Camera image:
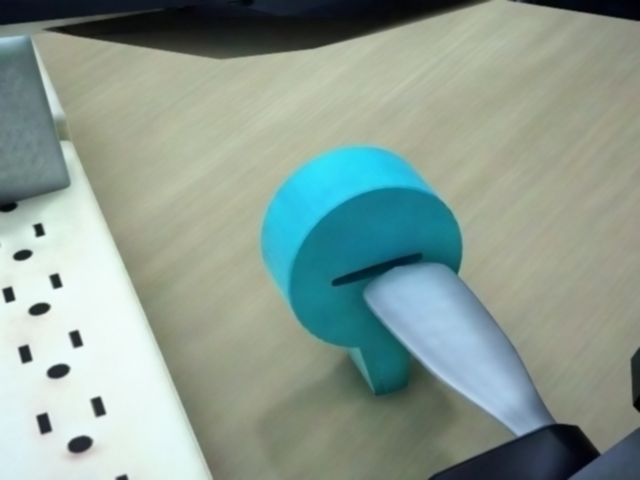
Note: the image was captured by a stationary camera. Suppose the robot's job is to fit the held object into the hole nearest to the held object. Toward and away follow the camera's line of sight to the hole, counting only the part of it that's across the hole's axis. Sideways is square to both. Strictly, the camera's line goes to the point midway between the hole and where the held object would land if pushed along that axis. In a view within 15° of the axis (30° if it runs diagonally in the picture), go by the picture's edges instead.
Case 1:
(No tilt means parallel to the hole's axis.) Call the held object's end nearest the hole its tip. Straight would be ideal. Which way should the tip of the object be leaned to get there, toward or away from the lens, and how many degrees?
Away from the lens, 3.1°
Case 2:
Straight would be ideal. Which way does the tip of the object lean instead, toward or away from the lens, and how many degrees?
Toward the lens, 3.1°
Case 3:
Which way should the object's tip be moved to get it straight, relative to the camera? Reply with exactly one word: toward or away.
away
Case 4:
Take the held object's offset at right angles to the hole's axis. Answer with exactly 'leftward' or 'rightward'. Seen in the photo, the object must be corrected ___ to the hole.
leftward
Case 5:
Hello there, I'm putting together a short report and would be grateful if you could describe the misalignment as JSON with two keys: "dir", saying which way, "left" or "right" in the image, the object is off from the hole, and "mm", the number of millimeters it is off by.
{"dir": "right", "mm": 3.5}
